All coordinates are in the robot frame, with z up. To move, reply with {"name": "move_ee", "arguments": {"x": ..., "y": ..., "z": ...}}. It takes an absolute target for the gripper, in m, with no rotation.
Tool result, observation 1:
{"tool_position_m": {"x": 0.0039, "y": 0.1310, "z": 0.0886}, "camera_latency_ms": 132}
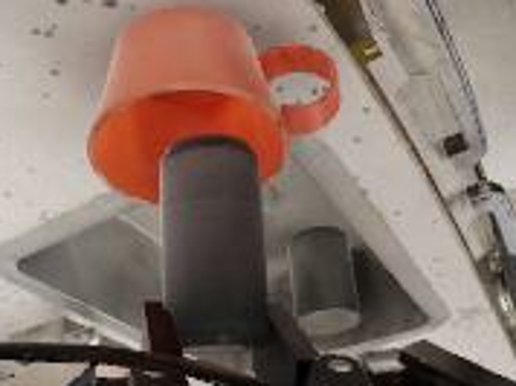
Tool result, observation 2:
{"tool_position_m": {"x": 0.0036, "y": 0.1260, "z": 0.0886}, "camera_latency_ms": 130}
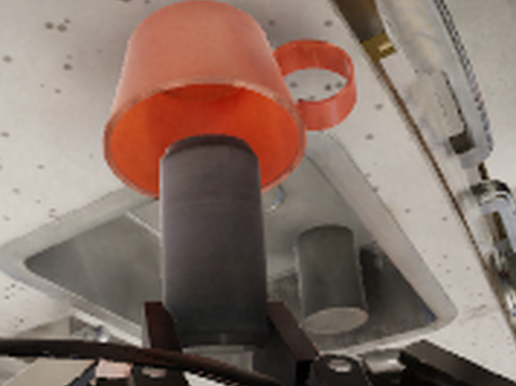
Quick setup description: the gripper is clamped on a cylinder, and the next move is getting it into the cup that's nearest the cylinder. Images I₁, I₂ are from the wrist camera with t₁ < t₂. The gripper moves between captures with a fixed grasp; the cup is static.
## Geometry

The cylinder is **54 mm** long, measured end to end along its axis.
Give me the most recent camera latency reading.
130 ms

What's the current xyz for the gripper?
{"x": 0.0036, "y": 0.1260, "z": 0.0886}
